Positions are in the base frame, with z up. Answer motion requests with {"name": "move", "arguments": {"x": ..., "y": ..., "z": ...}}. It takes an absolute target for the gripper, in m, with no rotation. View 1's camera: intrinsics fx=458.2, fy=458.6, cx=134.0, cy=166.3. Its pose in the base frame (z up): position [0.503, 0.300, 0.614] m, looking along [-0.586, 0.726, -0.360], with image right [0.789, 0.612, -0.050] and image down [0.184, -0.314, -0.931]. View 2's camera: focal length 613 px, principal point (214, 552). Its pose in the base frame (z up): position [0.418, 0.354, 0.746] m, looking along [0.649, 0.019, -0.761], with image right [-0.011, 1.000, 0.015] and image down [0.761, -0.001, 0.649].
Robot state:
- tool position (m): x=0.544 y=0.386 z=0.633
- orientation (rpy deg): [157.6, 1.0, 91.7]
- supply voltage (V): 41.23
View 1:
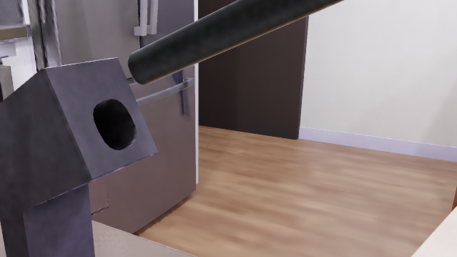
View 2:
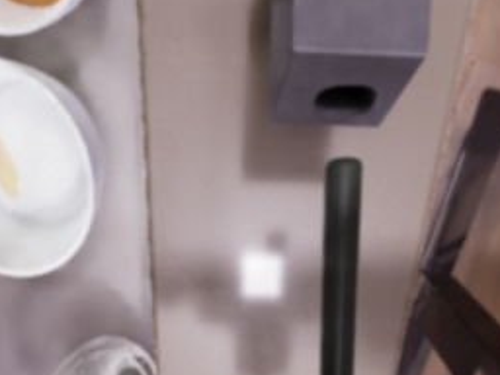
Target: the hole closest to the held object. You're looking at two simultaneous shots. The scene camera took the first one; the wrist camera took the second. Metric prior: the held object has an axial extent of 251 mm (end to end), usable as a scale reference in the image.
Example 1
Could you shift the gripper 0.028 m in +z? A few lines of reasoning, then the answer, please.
Now at x=0.544 y=0.386 z=0.633
Move by x=0.000 y=0.000 z=0.028
x: 0.544 + 0.000 = 0.544
y: 0.386 + 0.000 = 0.386
z: 0.633 + 0.028 = 0.661
Answer: {"name": "move", "arguments": {"x": 0.544, "y": 0.386, "z": 0.661}}

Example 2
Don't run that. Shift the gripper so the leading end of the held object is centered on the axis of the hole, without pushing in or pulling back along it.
{"name": "move", "arguments": {"x": 0.548, "y": 0.387, "z": 0.626}}
